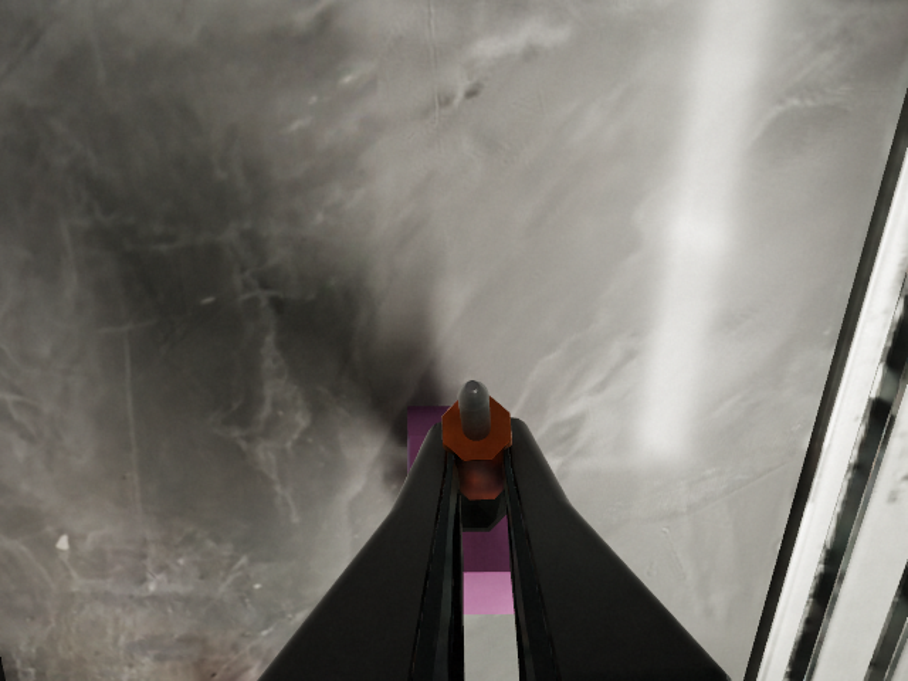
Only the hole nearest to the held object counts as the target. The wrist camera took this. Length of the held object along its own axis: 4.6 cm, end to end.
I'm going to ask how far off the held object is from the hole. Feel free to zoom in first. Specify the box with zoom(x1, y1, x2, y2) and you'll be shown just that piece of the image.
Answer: zoom(320, 320, 580, 580)
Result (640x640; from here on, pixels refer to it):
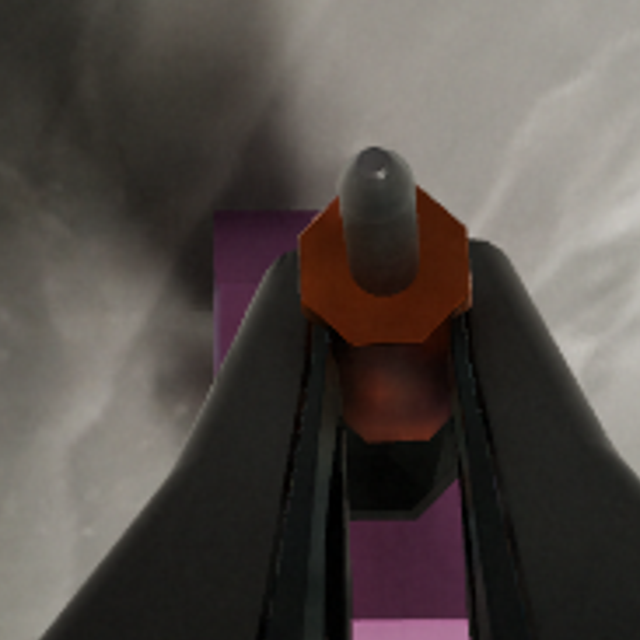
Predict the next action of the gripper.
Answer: Tilt the held object's back end 5 degrees right and 8 degrees away from the camera, pivoting on its leading end. Move the held object 2 mm away from the camera. Then slide it straight in.
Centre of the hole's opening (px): [376, 435]
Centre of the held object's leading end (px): [394, 369]
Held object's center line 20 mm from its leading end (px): [387, 291]
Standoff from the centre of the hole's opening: 20 mm
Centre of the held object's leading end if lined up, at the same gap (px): [392, 341]
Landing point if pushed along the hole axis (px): [378, 461]
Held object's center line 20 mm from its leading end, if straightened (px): [414, 259]
